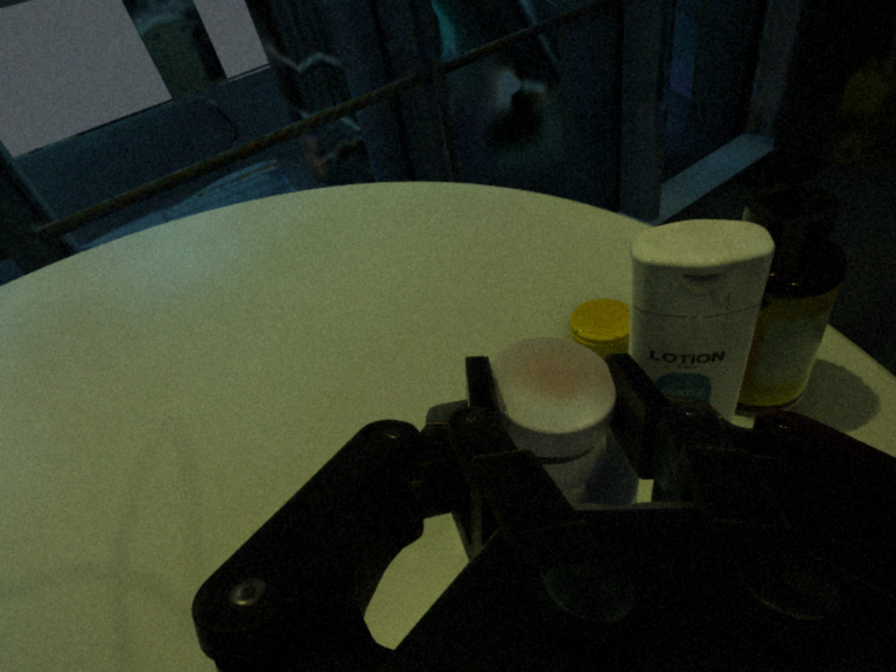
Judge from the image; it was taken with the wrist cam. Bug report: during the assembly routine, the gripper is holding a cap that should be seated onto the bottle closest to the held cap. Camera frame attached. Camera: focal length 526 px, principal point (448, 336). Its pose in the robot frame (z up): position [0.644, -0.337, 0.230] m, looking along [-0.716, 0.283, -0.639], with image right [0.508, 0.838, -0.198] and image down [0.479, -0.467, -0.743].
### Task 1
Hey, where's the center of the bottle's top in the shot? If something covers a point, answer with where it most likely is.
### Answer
(550, 419)
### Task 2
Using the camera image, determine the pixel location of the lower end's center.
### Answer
(547, 405)
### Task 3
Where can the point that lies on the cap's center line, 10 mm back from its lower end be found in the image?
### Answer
(550, 384)
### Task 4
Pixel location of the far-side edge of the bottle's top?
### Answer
(545, 381)
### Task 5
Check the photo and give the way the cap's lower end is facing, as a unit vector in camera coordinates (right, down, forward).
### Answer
[0.04, 0.74, 0.68]
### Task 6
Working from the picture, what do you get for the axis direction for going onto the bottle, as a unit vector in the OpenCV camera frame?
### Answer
[0.20, 0.74, 0.64]
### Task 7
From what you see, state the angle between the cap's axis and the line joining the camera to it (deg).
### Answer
40°
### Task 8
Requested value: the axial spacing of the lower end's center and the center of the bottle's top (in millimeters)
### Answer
7 mm
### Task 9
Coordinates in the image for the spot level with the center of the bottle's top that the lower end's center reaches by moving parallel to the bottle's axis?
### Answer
(548, 419)
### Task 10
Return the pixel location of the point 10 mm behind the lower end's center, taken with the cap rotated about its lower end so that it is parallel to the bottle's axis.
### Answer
(544, 384)
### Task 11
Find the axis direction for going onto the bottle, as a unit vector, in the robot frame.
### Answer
[0.00, 0.00, -1.00]
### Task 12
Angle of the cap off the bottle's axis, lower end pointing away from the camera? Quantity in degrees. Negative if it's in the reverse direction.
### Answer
+1
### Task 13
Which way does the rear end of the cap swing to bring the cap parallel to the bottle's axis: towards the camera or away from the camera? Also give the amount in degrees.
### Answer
Away, 1°
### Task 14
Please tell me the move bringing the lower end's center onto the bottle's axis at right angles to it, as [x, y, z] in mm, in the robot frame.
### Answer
[0.3, 0.3, 0.0]
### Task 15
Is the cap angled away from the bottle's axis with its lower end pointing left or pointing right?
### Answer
Left
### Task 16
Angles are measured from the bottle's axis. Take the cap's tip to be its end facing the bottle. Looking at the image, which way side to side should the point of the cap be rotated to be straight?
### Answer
Right
